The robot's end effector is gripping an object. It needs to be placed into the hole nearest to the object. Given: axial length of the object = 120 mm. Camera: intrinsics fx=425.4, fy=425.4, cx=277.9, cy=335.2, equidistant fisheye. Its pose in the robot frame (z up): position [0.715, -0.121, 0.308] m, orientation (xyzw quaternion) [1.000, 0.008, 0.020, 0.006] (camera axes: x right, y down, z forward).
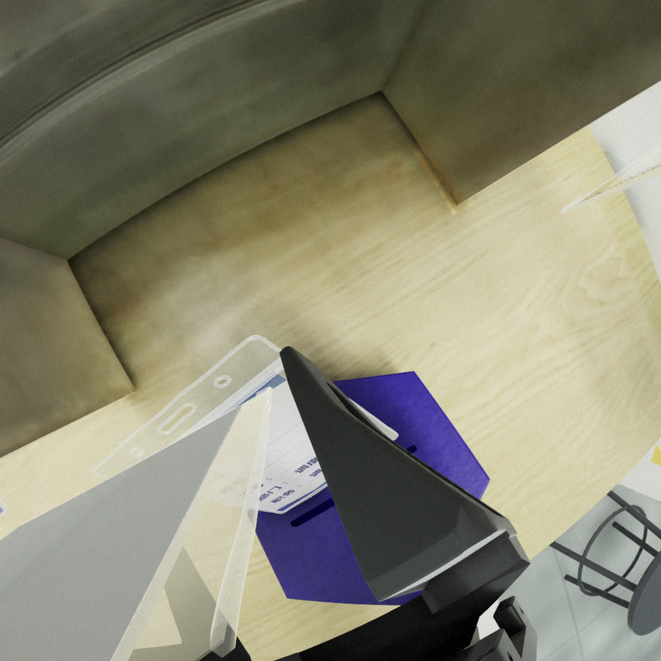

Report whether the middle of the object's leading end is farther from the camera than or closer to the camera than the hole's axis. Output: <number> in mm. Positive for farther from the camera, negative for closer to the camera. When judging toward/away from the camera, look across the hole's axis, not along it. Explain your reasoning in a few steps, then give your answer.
Leading end at (338, 477), hole at (352, 489)
Gap along the axis ≈ 8.2 mm
Pushed straight in, it lands at (343, 479)
Its miss has a component of 11.1 px farther from the camera
Scale that way ≈ 1.81 px/mm
Offset = 11.1 / 1.81 = 6.1 mm
Final answer: 6.1
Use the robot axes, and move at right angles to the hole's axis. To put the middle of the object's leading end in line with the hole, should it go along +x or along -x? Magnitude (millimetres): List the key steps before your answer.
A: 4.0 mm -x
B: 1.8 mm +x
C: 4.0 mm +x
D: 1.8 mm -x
Move down in the image ≈ 4.2 mm, along [-0.26, -0.92, 0.29]
Move farther from the camera ≈ -6.1 mm, along [-0.84, 0.07, -0.54]
x: 4.2 × -0.26 + -6.1 × -0.84 = 4.0 mm
Final answer: C
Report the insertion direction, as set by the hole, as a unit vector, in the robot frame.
[0.48, -0.39, -0.79]
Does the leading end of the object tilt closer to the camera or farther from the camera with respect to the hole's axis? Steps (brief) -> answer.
Leading end at (338, 477)
50 mm back along its center line: (287, 460)
If it were straight, that would be at (300, 466)
The difference has a component of 14.5 px farther from the camera
At about 2.23 px/mm, that's 14.5 / 2.23 = 6.5 mm
Its rear end leans asin(6.5 / 50) = 7° that way, so its leading end points closer to the camera
Final answer: closer
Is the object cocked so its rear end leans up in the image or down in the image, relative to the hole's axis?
up
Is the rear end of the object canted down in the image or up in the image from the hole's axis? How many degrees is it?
2° up
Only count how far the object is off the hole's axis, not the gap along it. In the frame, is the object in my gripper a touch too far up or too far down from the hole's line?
up
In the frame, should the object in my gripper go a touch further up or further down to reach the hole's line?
down
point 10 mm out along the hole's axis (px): (346, 488)
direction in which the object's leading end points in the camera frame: [0.54, 0.42, 0.73]
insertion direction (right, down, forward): [0.44, 0.39, 0.81]
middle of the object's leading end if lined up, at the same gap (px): (347, 488)
